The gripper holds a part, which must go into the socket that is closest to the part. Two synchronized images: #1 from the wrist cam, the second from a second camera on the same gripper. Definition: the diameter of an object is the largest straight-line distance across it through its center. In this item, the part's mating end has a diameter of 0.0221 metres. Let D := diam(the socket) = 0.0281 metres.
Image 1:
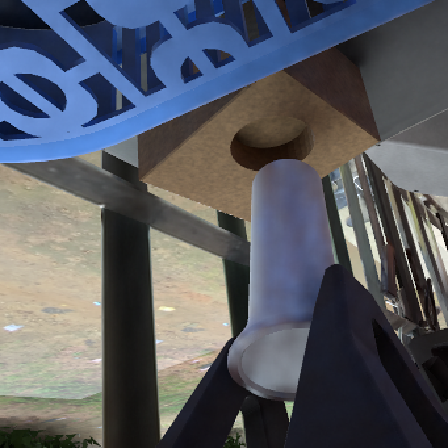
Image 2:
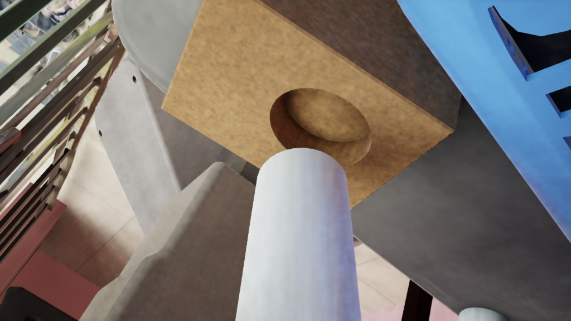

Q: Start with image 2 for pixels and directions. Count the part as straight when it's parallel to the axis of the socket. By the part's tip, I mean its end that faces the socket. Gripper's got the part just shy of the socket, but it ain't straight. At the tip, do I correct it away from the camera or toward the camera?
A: Toward

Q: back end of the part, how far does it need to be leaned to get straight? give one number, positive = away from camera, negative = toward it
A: +17.1°

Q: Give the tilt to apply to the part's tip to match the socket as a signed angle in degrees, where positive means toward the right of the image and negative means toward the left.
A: +13.3°

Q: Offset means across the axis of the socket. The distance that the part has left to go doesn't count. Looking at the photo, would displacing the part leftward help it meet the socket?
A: Yes

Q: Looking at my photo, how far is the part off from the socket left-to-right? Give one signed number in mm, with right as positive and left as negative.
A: +1.4 mm

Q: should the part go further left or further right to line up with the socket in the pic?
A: further left

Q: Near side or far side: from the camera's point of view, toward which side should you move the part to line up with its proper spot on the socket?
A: Near side
